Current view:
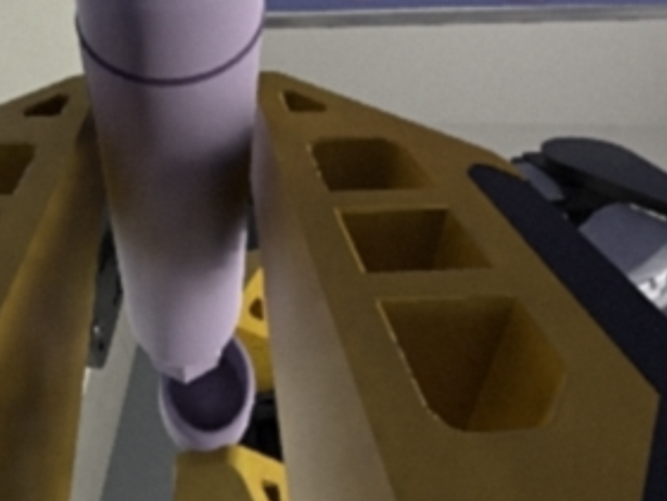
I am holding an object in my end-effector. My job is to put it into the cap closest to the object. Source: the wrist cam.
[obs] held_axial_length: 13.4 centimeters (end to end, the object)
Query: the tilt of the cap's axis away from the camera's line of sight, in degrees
17.1°
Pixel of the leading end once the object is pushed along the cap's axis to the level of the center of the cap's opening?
(181, 381)
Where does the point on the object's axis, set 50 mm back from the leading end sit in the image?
(179, 190)
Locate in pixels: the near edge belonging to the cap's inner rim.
(202, 431)
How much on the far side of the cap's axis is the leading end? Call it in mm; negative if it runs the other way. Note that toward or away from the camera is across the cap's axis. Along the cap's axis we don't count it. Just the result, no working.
-1.7
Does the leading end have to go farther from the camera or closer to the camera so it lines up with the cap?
farther
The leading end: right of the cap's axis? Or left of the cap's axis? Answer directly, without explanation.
left
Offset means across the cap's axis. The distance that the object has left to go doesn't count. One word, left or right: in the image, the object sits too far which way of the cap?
left
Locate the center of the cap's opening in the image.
(207, 377)
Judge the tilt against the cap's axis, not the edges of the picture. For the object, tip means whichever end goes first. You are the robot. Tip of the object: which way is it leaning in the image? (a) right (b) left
a
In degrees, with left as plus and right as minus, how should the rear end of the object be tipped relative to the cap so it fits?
-2.9°
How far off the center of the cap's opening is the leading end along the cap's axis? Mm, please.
27.9 mm
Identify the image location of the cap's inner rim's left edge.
(167, 369)
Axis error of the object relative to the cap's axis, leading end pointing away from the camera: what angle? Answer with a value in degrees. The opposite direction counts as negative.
+0.8
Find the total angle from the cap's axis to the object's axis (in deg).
3.0°
